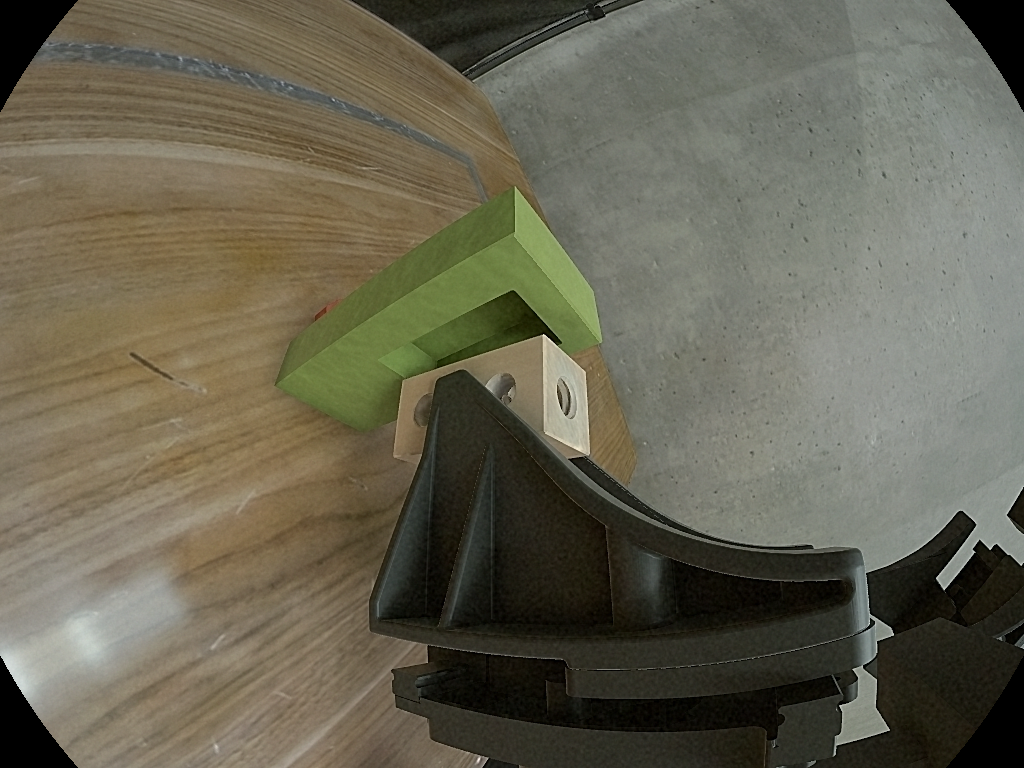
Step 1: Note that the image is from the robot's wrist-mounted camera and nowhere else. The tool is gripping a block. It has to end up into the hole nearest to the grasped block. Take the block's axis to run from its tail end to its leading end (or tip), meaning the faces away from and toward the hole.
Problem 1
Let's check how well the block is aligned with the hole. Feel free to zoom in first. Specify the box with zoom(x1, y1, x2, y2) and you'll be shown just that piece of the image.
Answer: zoom(300, 150, 690, 540)
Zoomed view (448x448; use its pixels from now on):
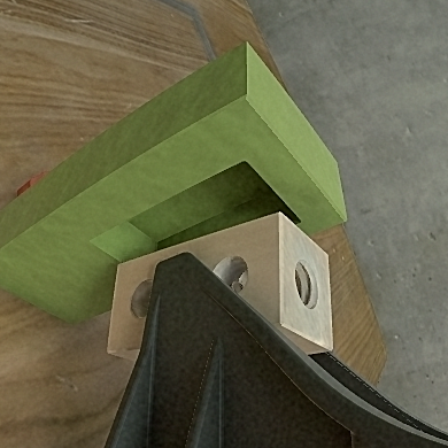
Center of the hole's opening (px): (189, 231)
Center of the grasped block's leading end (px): (218, 258)
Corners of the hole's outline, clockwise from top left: (88, 241), (245, 159), (302, 222), (151, 281)
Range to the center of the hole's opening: 14.4 cm
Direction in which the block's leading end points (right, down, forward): [0.02, -0.91, 0.41]
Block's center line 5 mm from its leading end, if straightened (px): (217, 272)
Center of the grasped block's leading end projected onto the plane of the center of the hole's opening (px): (218, 238)
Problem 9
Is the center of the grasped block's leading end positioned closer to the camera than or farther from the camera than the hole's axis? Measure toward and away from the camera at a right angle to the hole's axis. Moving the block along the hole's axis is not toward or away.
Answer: Farther
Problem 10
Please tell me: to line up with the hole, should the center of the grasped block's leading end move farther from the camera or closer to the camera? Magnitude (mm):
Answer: 2.9 mm closer
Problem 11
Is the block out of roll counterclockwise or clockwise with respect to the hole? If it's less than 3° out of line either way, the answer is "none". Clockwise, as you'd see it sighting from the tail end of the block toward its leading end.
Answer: none
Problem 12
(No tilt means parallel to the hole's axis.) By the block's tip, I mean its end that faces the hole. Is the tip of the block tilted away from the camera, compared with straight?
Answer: No
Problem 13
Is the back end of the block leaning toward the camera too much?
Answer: No
